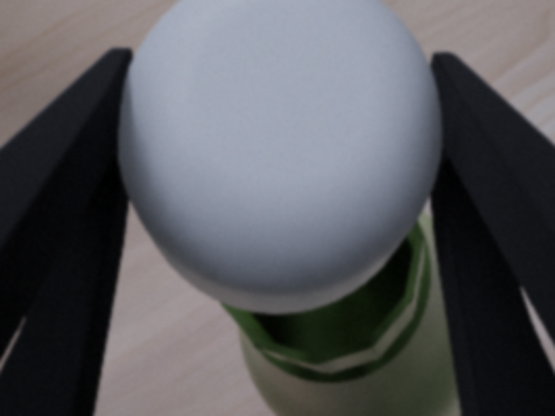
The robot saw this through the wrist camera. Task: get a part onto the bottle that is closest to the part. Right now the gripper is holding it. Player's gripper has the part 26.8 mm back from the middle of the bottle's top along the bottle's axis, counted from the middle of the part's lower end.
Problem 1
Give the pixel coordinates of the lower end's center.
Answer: (278, 157)
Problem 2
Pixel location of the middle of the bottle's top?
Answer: (314, 242)
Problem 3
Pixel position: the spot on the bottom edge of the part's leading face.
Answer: (275, 314)
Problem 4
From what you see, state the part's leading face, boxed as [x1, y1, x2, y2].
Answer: [134, 26, 419, 313]
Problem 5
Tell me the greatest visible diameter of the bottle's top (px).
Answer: 228 px
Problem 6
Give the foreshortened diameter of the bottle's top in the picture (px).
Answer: 210 px
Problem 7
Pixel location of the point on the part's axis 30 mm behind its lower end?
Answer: (284, 91)
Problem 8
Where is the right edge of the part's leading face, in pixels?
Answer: (419, 159)
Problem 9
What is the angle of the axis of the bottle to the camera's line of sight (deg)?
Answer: 12 degrees
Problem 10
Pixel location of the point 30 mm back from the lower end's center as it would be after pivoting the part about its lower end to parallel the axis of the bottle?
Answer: (243, 89)
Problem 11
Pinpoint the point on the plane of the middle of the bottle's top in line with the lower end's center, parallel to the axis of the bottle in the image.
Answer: (300, 198)
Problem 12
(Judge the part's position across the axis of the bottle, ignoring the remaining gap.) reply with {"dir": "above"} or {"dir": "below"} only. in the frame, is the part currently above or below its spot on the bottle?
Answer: {"dir": "above"}
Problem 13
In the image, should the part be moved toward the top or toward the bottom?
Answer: Bottom
